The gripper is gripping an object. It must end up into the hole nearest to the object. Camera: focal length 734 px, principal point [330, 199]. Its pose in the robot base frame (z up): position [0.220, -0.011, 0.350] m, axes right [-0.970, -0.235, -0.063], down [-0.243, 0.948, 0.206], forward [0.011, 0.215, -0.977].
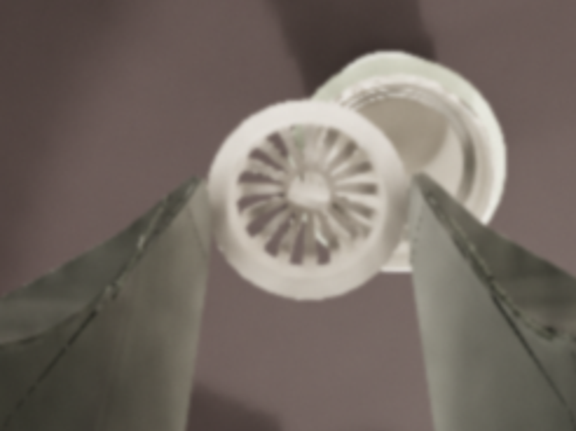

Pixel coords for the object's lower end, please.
[310, 187]
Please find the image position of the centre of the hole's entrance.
[397, 178]
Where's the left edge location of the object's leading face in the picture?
[243, 187]
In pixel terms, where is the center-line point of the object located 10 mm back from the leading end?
[308, 196]
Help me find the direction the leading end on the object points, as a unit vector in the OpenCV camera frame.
[0.01, -0.20, 0.98]
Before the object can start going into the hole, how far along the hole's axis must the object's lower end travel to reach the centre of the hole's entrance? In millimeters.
Unclear from nearly end-on: roughly 16 to 35 mm. A look from the side would help.
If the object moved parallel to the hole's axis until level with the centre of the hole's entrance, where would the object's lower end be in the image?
[317, 173]
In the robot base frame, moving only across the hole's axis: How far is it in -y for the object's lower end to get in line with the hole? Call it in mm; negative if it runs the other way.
3.7
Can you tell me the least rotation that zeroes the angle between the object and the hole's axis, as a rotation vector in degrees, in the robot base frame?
[-1, 3, 0]
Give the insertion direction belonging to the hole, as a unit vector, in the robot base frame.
[0.00, 0.00, -1.00]
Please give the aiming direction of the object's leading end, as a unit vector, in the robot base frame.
[0.05, 0.02, -1.00]
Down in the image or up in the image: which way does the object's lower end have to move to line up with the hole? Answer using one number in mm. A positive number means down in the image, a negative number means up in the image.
1.1
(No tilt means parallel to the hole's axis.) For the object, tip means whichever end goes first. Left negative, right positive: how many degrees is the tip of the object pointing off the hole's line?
-3.3°
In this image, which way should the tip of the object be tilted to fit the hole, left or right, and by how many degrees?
Right, 3.3 degrees
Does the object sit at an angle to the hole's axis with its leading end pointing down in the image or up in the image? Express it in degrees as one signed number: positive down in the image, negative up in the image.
0.3
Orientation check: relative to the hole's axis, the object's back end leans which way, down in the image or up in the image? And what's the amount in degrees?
0.3 degrees up
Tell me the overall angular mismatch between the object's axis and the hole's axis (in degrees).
3.3
